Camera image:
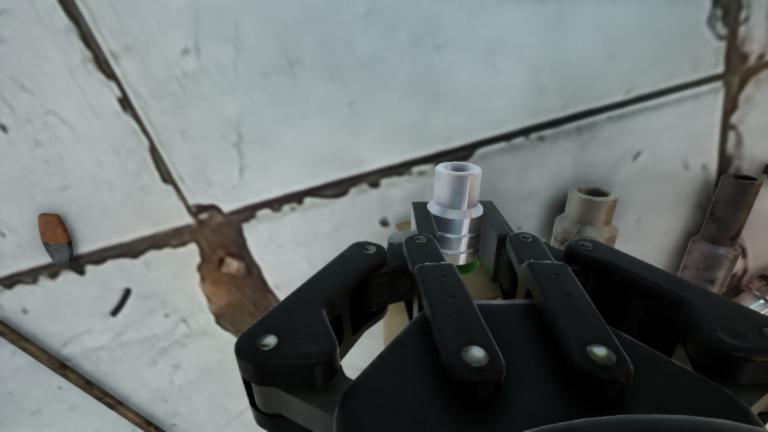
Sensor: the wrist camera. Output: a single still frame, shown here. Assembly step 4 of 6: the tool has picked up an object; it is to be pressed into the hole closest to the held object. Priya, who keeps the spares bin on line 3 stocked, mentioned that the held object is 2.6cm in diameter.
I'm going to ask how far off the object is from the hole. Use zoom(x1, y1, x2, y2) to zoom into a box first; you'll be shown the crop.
zoom(350, 110, 530, 290)
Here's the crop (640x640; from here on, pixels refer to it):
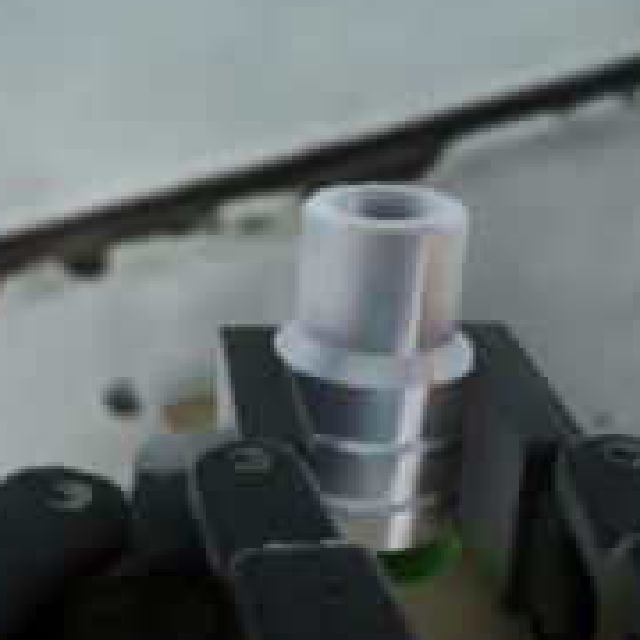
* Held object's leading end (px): (360, 504)
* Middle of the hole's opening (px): (355, 531)
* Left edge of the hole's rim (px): (256, 521)
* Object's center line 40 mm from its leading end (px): (383, 221)
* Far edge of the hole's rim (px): (359, 484)
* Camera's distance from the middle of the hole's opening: 17.2 cm
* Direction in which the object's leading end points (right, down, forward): [0.00, 0.92, 0.40]
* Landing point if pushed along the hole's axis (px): (359, 521)
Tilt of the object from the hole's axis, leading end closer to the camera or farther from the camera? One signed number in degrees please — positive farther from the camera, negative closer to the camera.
0
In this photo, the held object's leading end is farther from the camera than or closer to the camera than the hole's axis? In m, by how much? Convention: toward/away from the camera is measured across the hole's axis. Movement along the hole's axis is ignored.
Farther, 0.0028 m
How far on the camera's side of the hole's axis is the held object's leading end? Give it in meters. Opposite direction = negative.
-0.0028
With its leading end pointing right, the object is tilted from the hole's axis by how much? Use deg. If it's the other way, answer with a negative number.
0
